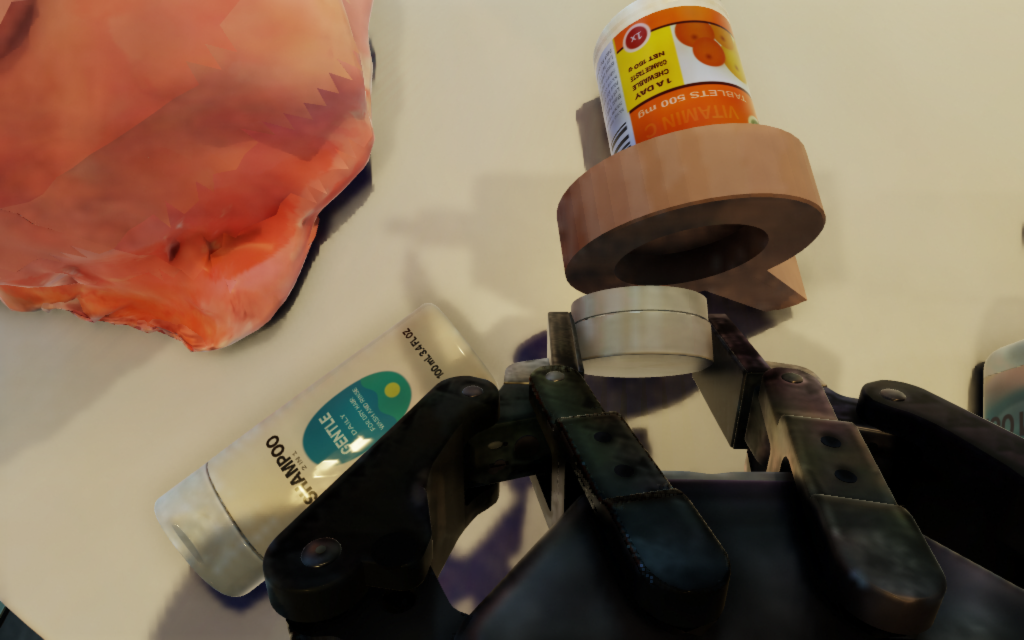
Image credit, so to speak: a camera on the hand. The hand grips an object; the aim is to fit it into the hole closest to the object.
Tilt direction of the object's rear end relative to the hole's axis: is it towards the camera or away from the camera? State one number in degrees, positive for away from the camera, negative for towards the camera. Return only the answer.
0.2
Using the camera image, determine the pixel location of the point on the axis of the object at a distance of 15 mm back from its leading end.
(639, 357)
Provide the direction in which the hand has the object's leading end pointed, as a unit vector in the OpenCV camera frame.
[0.01, -0.97, 0.25]
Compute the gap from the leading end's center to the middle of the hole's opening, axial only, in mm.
12 mm
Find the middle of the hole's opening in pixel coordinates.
(689, 258)
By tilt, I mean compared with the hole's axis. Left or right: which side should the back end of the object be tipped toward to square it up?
Right
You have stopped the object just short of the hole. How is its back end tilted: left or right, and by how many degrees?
Left, 7.6°
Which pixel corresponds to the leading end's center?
(637, 305)
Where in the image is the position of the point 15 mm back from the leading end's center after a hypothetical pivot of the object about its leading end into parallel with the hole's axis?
(646, 356)
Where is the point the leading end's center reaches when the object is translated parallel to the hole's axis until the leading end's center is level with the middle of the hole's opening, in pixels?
(630, 268)
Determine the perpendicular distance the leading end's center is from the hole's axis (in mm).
17 mm
